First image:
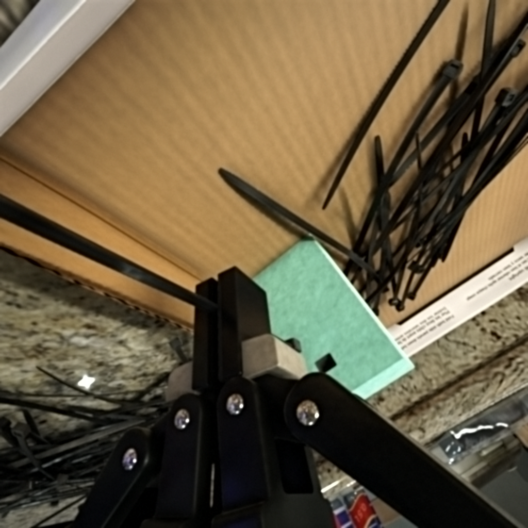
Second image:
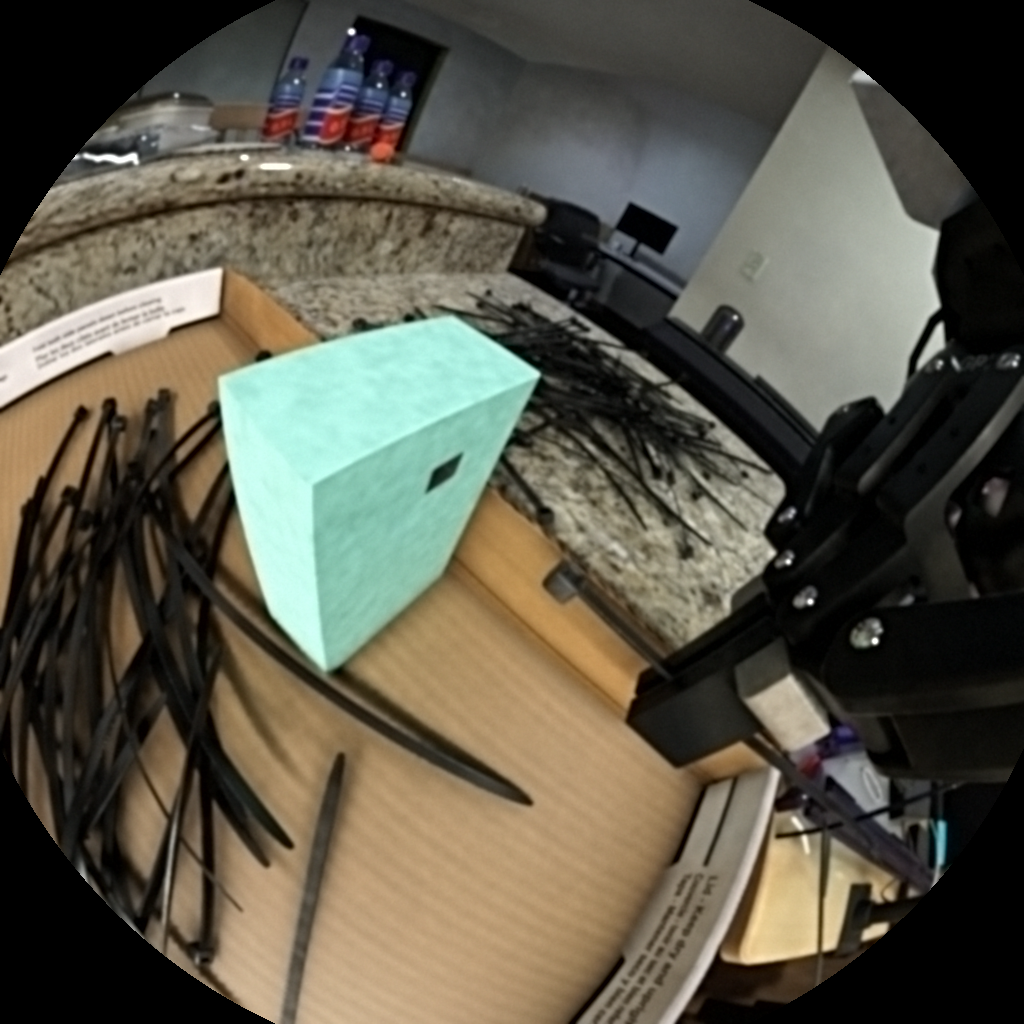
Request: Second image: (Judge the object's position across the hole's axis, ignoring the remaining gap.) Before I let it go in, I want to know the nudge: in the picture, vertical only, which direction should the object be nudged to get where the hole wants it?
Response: Up
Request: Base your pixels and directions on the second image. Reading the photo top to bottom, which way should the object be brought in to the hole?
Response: Toward the top
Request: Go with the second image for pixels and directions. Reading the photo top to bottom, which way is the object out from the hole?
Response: Toward the bottom
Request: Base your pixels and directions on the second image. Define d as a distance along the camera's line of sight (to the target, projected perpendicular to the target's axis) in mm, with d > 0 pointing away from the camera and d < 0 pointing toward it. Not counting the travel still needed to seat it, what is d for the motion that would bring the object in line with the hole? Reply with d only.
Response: -3
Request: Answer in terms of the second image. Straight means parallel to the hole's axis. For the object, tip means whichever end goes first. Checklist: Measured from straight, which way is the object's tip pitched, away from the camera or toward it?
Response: The tip is pitched 2° toward the camera.
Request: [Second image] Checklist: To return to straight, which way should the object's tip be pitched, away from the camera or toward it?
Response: The tip should be pitched 2° away from the camera.
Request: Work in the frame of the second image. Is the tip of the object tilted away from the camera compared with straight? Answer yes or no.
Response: no
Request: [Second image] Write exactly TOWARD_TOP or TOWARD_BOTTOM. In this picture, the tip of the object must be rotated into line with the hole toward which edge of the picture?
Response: TOWARD_BOTTOM
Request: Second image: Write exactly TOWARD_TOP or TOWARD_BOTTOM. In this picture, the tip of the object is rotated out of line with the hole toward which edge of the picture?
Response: TOWARD_TOP
